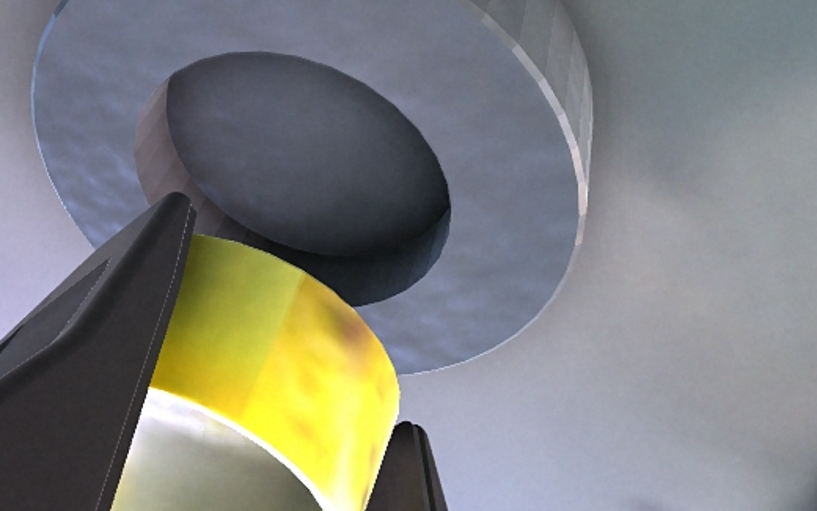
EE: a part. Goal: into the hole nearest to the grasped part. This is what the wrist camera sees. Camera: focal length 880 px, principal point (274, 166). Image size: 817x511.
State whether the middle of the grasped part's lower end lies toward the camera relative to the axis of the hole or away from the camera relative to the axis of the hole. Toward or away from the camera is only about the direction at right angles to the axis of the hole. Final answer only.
away
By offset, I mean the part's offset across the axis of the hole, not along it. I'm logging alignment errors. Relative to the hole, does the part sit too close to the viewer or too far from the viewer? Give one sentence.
It sits too far from the viewer.
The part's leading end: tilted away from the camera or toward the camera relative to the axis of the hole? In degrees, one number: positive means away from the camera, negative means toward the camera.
-1
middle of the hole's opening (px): (285, 193)
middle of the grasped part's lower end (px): (233, 352)
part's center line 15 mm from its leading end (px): (181, 468)
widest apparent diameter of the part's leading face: 344 px
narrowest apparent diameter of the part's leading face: 195 px
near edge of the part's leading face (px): (281, 251)
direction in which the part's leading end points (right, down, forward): [0.32, -0.63, 0.71]
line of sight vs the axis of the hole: 45°
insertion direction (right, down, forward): [0.31, -0.62, 0.73]
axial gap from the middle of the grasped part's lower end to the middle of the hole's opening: 22 mm
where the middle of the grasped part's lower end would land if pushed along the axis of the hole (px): (289, 226)
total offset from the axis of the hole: 6 mm
